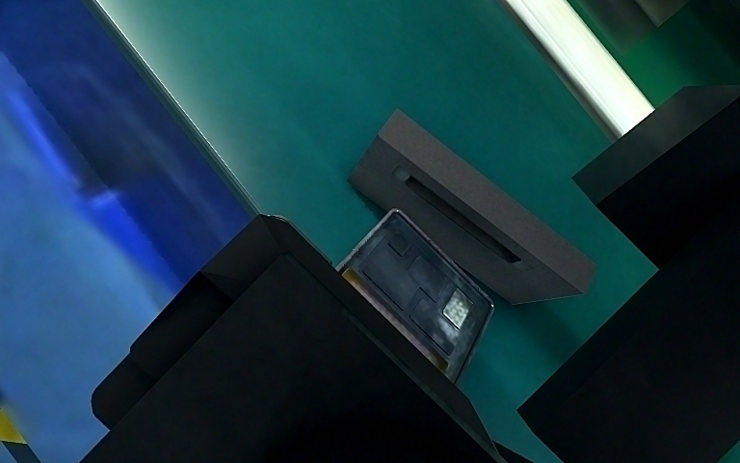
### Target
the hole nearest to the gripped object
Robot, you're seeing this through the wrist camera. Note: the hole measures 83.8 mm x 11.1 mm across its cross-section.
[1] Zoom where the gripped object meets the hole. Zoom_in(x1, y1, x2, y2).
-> zoom_in(320, 150, 580, 410)
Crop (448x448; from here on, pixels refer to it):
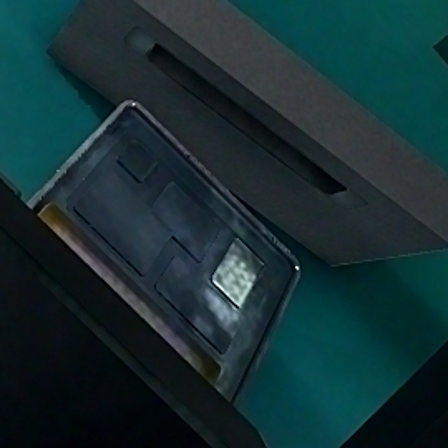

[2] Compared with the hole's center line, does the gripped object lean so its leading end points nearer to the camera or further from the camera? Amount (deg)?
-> 19° further

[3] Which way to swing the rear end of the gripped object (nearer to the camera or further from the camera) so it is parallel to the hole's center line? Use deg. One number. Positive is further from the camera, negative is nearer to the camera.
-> +19
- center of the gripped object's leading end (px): (212, 184)
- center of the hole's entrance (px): (245, 122)
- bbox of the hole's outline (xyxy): [143, 42, 348, 195]
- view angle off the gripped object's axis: 46°
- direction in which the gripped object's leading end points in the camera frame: [0.53, -0.55, 0.64]
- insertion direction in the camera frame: [0.51, -0.77, 0.39]
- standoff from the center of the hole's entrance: 27 mm
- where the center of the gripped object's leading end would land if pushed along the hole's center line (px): (246, 123)
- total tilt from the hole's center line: 19°
